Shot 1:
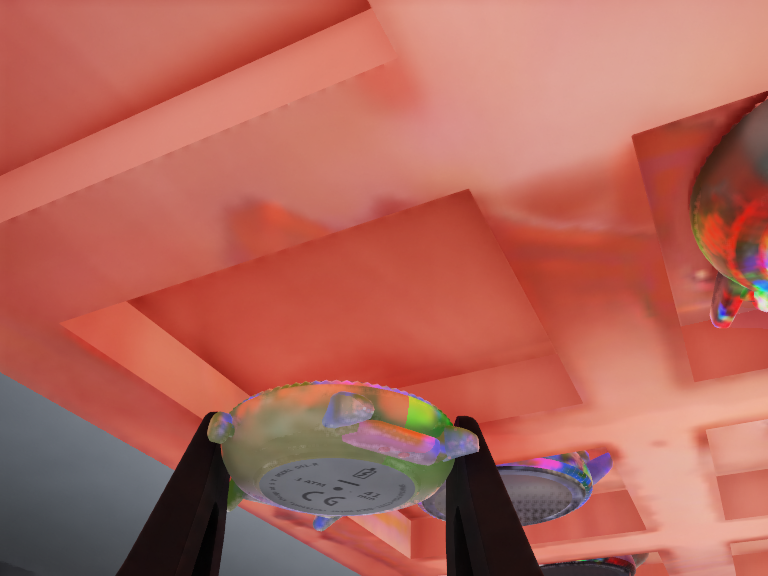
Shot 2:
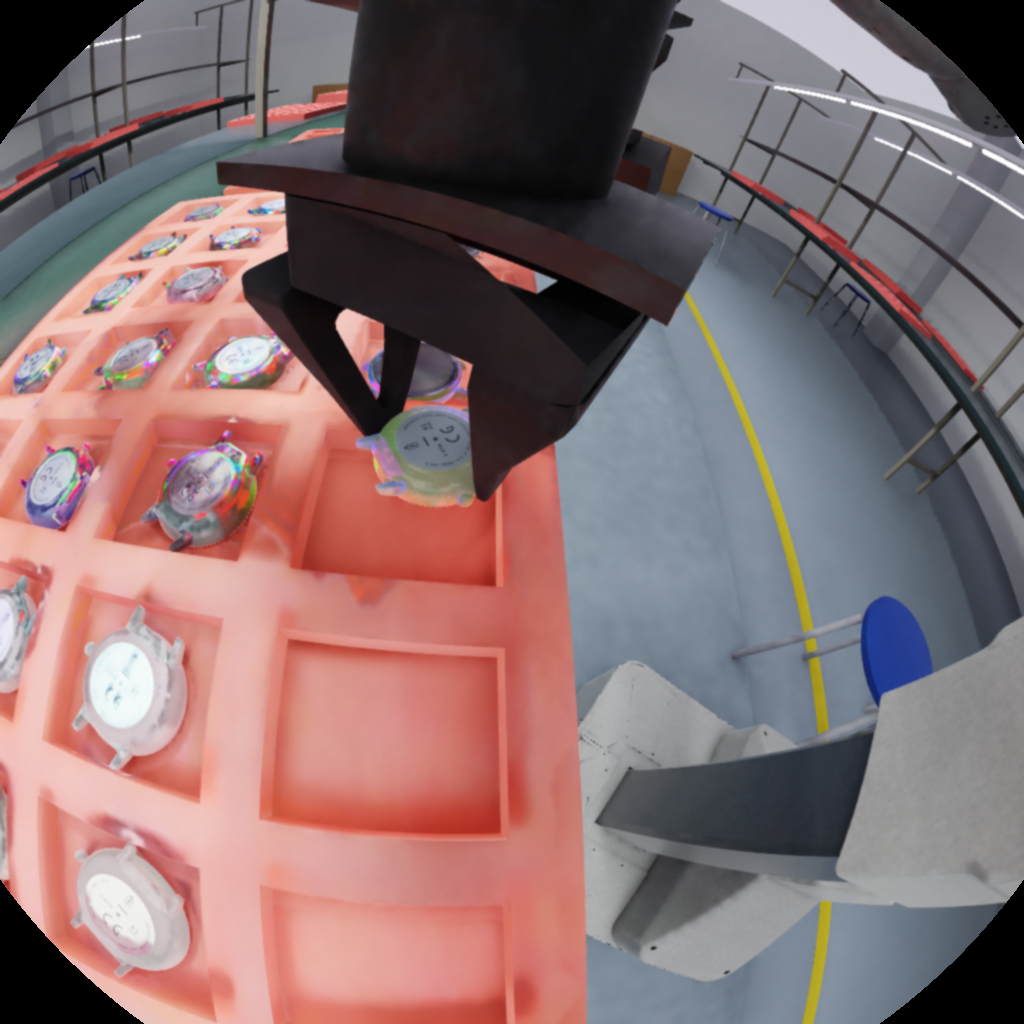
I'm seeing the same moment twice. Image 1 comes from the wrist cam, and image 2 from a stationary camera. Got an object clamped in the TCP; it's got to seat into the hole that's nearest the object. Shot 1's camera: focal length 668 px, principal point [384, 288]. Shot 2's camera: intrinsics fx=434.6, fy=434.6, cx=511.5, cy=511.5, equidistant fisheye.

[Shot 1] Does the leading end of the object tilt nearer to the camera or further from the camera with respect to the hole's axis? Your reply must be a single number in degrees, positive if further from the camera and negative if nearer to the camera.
0

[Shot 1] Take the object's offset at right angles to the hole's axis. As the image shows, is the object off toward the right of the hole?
Yes

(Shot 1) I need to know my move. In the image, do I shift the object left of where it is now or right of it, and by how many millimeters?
Left of it, 0.8 mm

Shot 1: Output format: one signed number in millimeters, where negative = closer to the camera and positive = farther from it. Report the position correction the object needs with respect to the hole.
-18.6

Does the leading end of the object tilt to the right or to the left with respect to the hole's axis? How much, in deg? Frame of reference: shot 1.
1° left
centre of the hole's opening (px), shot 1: [340, 365]
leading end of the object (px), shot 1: [340, 431]
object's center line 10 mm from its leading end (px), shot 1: [337, 483]
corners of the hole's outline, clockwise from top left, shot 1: [55, 322], [470, 186], [585, 403], [269, 463]
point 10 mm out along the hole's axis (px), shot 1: [336, 420]
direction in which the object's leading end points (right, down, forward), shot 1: [0.00, -0.80, 0.61]
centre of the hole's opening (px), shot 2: [404, 500]
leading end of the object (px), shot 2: [434, 459]
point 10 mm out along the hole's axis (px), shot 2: [404, 482]
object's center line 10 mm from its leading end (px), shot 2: [436, 440]
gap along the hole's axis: 3.0 mm
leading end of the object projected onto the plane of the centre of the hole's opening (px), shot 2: [433, 465]
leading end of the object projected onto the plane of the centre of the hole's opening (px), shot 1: [341, 416]
